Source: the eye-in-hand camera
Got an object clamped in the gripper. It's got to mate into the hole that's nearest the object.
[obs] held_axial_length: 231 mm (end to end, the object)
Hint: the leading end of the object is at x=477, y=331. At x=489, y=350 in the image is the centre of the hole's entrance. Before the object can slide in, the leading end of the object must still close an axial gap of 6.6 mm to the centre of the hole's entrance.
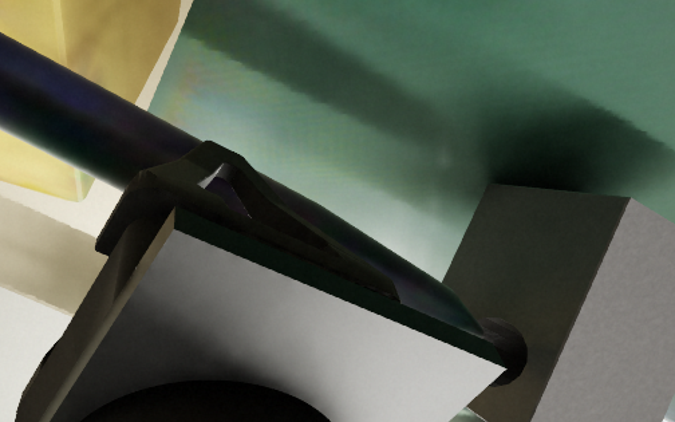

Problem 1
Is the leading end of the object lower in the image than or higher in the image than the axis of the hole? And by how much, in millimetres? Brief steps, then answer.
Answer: Leading end at x=477, y=331, hole at x=489, y=350
Gap along the axis ≈ 6.6 mm
Pushed straight in, it lands at x=490, y=338
Its miss has a component of 11.4 px up in the image
Scale that way ≈ 2.63 px/mm
Offset = 11.4 / 2.63 = 4.3 mm
Answer: 4.3 mm higher
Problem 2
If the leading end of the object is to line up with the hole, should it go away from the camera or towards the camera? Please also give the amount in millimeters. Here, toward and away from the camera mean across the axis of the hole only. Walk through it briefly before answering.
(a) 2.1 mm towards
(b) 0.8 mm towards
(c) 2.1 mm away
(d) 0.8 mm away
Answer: Leading end at x=477, y=331, hole at x=489, y=350
Gap along the axis ≈ 6.6 mm
Pushed straight in, it lands at x=490, y=338
Its miss has a component of 3.9 px away from the camera
Scale that way ≈ 1.83 px/mm
Offset = 3.9 / 1.83 = 2.1 mm
Answer: a
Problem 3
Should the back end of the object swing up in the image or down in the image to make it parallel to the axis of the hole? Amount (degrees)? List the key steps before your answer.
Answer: Leading end at x=477, y=331
50 mm back along its center line: x=368, y=274
If it were straight, that would be at x=369, y=276
The difference has a component of 0.9 px up in the image
At about 2.74 px/mm, that's 0.9 / 2.74 = 0.3 mm
Its back end leans asin(0.3 / 50) = 0° that way
Answer: 0°
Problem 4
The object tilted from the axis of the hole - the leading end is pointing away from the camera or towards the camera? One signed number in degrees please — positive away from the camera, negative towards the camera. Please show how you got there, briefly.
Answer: If it were straight, the object would be seen about 53° from end-on
It's seen about 54° from end-on
Its back end leans 54 - 53 = 1° away from the camera, so its leading end points towards the camera
Answer: -1
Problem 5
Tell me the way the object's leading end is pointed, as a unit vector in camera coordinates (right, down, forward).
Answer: [0.87, 0.47, 0.18]
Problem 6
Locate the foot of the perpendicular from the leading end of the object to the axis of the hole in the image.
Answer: x=475, y=343
